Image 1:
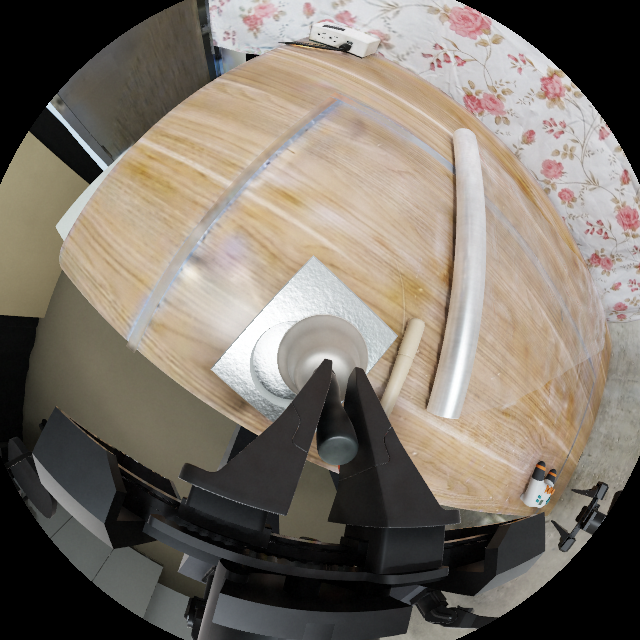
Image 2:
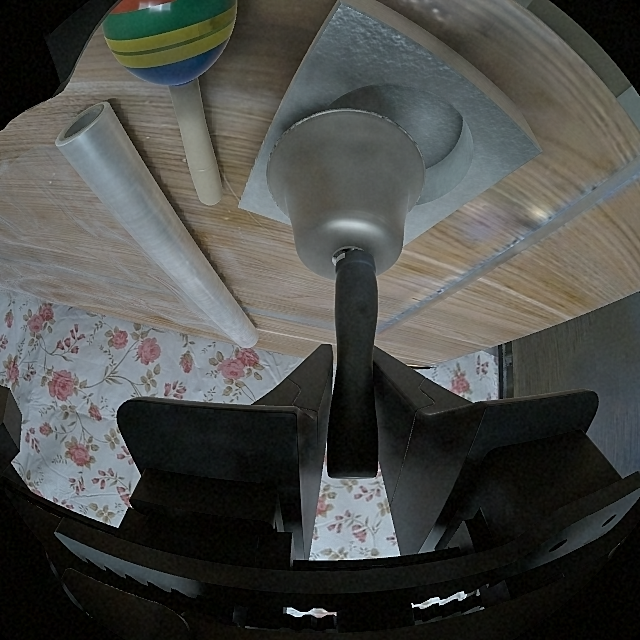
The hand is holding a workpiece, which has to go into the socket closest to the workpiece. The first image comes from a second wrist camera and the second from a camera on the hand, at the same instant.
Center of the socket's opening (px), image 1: [294, 365]
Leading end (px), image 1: [322, 359]
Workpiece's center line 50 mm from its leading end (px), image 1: [326, 378]
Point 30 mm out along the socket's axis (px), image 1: [296, 372]
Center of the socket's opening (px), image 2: [392, 154]
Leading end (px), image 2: [346, 179]
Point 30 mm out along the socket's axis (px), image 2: [393, 199]
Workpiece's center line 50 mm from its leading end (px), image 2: [350, 257]
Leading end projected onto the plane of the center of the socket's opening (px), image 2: [347, 168]
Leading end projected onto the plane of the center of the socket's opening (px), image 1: [321, 358]
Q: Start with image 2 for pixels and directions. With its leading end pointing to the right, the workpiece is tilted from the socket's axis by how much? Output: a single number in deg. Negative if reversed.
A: -6
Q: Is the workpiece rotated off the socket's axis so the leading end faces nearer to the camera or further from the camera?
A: Further
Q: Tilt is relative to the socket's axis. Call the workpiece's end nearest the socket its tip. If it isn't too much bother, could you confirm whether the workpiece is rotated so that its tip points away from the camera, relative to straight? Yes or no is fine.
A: Yes
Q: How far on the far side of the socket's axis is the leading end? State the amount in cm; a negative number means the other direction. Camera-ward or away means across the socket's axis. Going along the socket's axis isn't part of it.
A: 1.04
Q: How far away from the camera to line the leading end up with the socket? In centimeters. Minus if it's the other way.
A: -1.04
